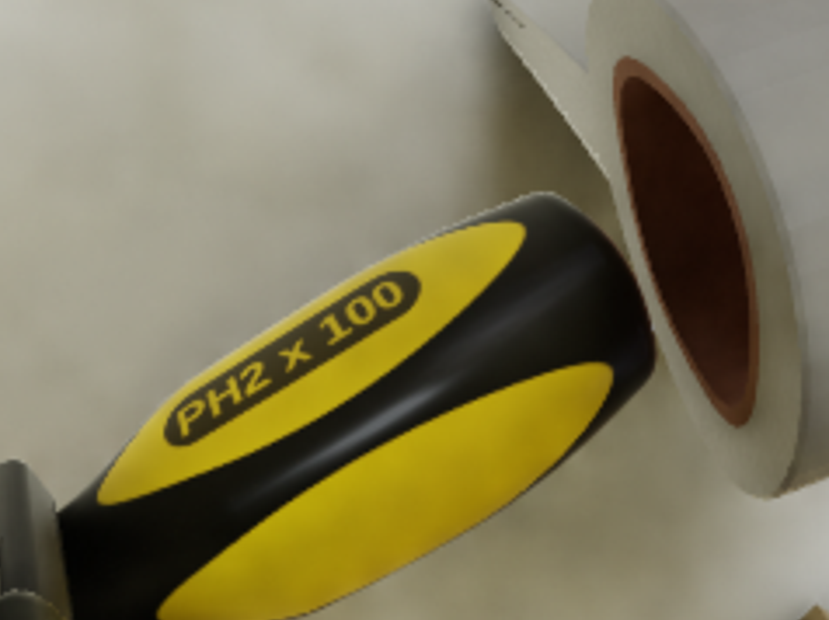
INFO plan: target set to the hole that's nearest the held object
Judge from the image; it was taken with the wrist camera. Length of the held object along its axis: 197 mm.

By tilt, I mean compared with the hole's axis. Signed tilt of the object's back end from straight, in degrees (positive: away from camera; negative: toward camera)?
-5°

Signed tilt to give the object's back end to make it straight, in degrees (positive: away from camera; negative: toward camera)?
+5°

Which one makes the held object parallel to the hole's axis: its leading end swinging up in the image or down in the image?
down

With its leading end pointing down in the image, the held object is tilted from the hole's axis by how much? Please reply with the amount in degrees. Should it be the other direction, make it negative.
-15

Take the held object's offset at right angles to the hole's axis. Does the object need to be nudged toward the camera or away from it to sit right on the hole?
Toward it
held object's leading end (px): [613, 271]
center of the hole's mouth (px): [683, 240]
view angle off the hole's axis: 74°
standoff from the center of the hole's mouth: 6.4 mm
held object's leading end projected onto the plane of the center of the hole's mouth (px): [666, 253]
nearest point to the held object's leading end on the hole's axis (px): [626, 259]
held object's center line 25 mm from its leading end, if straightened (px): [396, 341]
